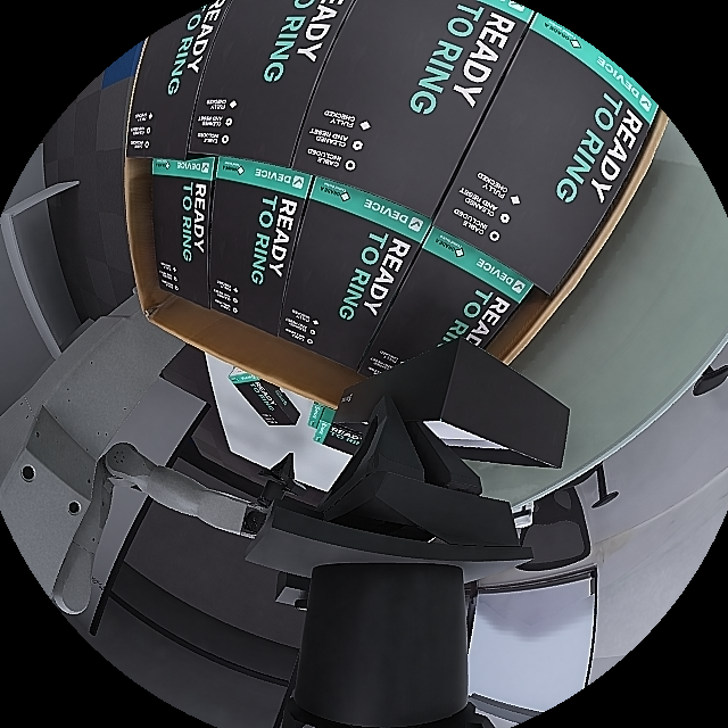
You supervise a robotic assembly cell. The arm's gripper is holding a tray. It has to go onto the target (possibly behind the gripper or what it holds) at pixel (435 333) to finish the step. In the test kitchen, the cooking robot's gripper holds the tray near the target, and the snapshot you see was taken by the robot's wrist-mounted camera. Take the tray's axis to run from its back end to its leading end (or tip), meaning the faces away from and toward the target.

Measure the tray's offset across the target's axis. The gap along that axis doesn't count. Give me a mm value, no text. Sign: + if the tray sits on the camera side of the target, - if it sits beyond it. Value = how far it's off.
-7.0
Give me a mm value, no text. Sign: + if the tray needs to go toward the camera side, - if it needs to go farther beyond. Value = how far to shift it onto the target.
7.0
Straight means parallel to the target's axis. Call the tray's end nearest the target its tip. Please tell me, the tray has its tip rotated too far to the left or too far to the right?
Too far to the right.
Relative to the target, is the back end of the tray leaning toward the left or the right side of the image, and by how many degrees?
Toward the left side, 11 degrees
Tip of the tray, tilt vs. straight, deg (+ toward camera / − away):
26°
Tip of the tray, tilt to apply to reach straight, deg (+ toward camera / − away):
-26°
